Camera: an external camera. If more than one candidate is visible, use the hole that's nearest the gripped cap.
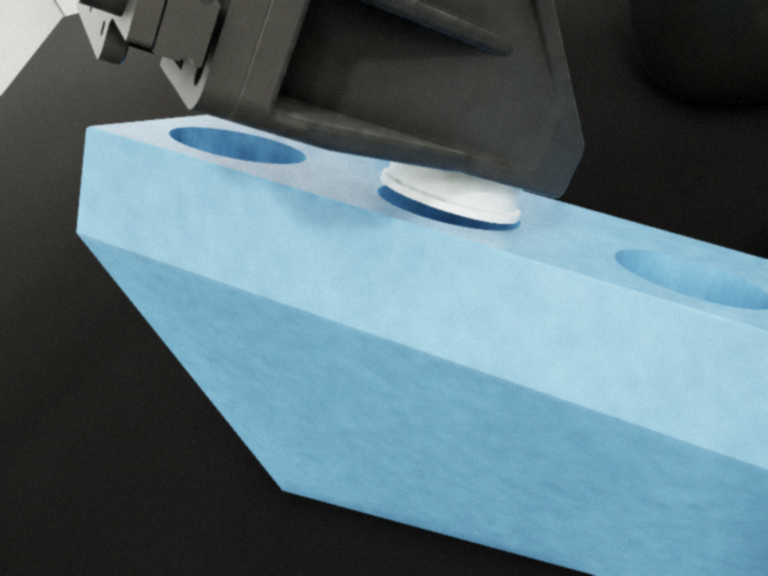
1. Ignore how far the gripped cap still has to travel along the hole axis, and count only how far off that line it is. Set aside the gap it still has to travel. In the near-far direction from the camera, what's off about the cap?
It's too near the camera.
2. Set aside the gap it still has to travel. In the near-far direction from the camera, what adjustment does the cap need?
Move it farther from the camera.
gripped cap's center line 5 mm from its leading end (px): (456, 176)
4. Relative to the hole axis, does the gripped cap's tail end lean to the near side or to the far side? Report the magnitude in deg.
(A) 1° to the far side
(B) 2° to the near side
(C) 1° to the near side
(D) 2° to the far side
D
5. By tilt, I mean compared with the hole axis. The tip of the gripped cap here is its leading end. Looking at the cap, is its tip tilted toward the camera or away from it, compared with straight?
toward
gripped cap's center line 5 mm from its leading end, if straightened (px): (454, 176)
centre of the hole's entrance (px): (449, 206)
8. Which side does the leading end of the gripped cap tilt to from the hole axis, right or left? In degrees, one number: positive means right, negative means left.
-4
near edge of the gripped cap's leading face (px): (446, 211)
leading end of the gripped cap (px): (449, 198)
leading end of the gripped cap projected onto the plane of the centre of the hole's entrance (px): (445, 213)
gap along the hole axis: 4 mm
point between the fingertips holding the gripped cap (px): (528, 144)
